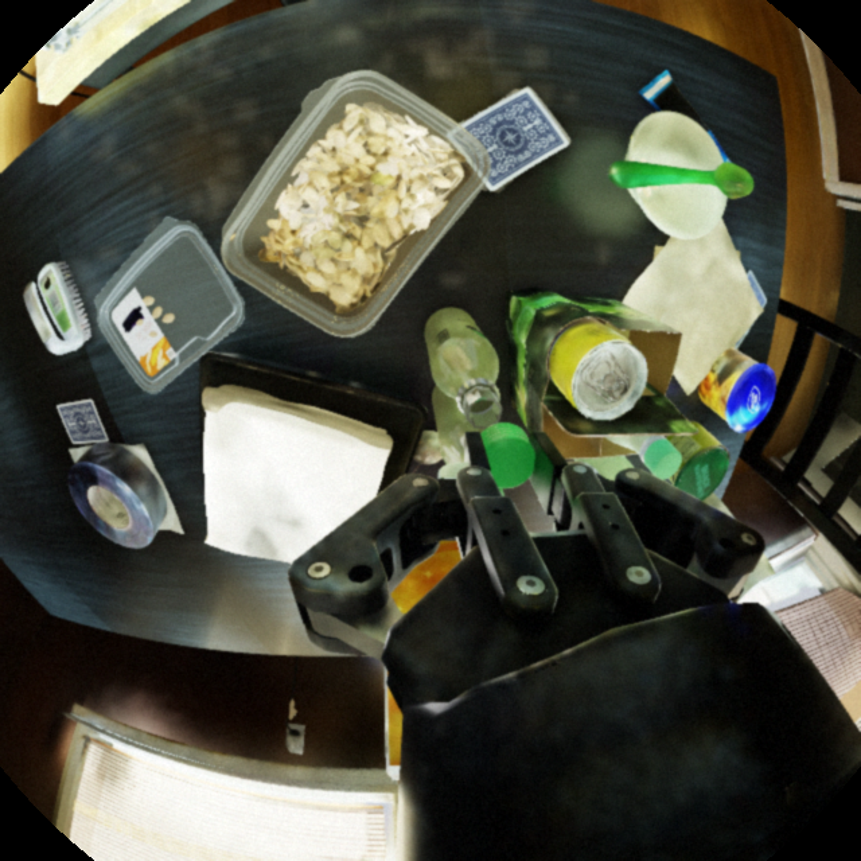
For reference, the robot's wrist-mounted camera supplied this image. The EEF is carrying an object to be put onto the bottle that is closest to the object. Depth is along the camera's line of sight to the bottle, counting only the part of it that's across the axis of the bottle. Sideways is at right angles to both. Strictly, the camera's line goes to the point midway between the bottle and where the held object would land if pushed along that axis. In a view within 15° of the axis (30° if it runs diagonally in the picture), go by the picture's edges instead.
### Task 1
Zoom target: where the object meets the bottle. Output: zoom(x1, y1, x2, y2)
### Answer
zoom(400, 350, 540, 490)
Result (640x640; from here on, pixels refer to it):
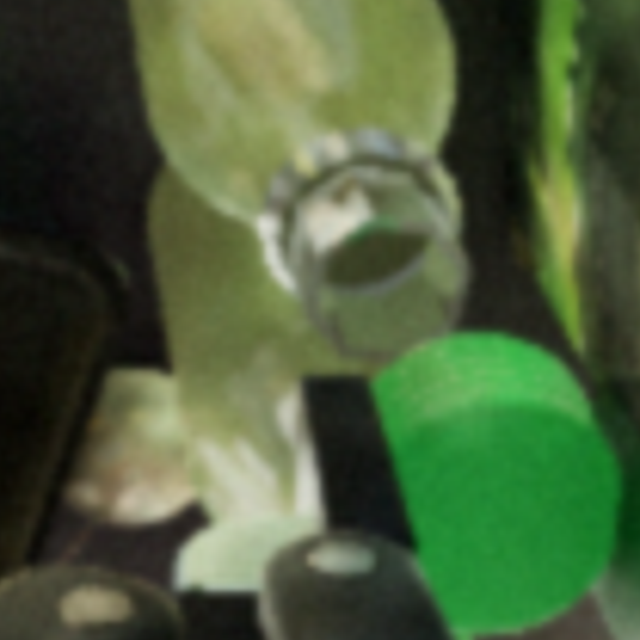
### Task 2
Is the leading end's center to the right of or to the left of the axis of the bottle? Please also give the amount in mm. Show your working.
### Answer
Leading end at (466, 443), bottle at (388, 291)
Gap along the axis ≈ 34.1 mm
Pushed straight on, it lands at (401, 286)
Its miss has a component of 13.8 px to the right
Scale that way ≈ 8.32 px/mm
Offset = 13.8 / 8.32 = 1.7 mm
So: Right, 1.7 mm
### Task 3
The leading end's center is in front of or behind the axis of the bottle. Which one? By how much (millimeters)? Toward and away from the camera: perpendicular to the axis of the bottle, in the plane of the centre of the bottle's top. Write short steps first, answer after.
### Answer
Leading end at (466, 443), bottle at (388, 291)
Gap along the axis ≈ 34.1 mm
Pushed straight on, it lands at (401, 286)
Its miss has a component of 0.4 px toward the viewer
Scale that way ≈ 7.16 px/mm
Offset = 0.4 / 7.16 = 0.1 mm
So: In front, 0.1 mm
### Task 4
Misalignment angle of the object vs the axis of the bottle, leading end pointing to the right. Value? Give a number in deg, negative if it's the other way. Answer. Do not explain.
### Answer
+1
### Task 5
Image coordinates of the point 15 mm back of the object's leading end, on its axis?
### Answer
(492, 510)
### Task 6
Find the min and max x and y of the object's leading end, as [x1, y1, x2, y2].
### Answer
[344, 328, 585, 550]
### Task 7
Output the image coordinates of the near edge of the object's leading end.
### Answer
(424, 338)
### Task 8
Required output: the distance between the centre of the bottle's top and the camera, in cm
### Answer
20.7 cm
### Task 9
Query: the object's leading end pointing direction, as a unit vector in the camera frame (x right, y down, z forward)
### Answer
[0.00, -0.39, 0.92]
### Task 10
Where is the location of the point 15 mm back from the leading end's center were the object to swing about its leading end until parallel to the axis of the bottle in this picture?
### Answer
(501, 528)
